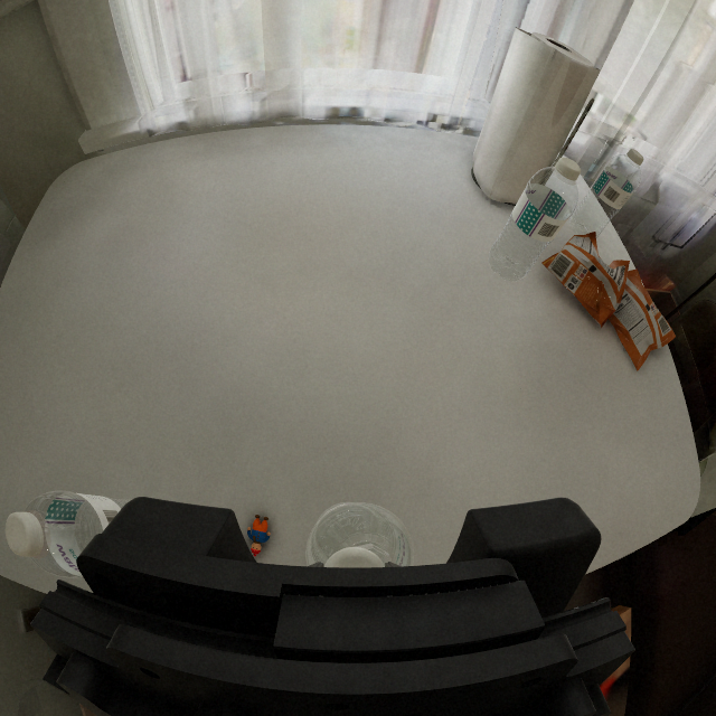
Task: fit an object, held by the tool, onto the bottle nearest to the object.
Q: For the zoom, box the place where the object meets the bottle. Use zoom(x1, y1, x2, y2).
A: zoom(300, 510, 430, 640)
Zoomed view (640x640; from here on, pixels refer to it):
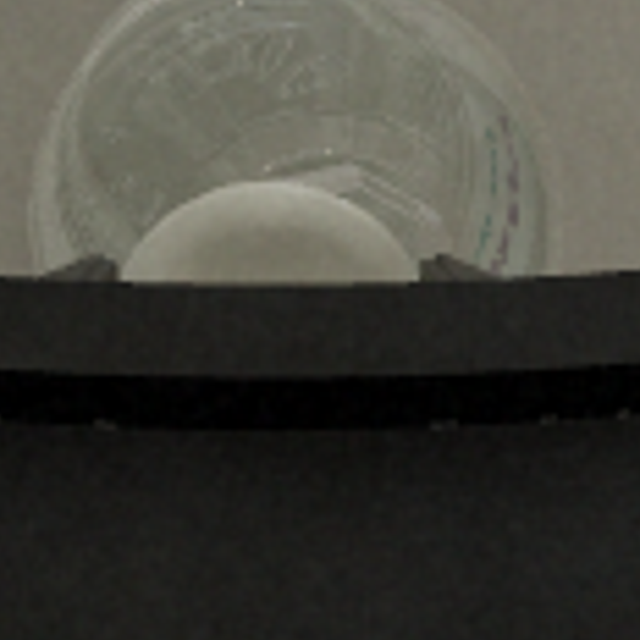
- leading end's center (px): (269, 327)
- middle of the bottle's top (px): (341, 288)
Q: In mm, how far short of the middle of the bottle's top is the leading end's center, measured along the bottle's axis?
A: Unclear from nearly end-on: probably 0 to 10 mm. A look from the side would help.
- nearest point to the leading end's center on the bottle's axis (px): (346, 297)
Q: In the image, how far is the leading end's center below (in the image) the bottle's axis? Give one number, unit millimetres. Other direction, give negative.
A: 2.8
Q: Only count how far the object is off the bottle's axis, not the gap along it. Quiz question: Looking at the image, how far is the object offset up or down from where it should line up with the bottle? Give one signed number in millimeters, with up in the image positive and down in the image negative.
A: -2.8 mm
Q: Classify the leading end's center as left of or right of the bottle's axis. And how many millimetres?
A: 7.1 mm left
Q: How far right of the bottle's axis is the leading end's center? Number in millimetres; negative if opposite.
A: -7.1
